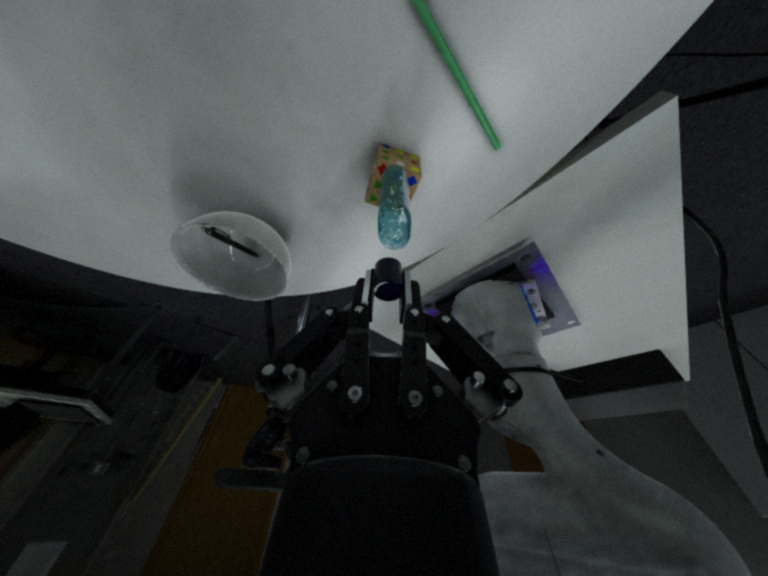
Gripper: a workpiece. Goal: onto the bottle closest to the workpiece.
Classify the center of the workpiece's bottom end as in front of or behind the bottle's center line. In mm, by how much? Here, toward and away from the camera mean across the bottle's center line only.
8 mm behind
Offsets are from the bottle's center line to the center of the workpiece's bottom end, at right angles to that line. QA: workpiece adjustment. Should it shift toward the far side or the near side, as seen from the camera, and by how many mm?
Near side, 8 mm
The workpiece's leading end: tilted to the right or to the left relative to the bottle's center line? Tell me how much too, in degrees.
1 degree left
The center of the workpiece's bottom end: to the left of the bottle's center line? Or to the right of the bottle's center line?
left
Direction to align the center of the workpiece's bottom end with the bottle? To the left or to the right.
right
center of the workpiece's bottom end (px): (388, 267)
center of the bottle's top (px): (393, 231)
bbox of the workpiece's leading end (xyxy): [374, 257, 401, 277]
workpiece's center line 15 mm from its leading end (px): (388, 280)
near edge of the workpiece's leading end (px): (388, 257)
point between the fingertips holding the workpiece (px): (388, 279)
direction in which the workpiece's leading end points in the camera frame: [0.01, -0.74, 0.68]
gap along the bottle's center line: 39 mm
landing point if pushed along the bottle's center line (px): (389, 238)
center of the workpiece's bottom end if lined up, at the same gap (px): (393, 260)
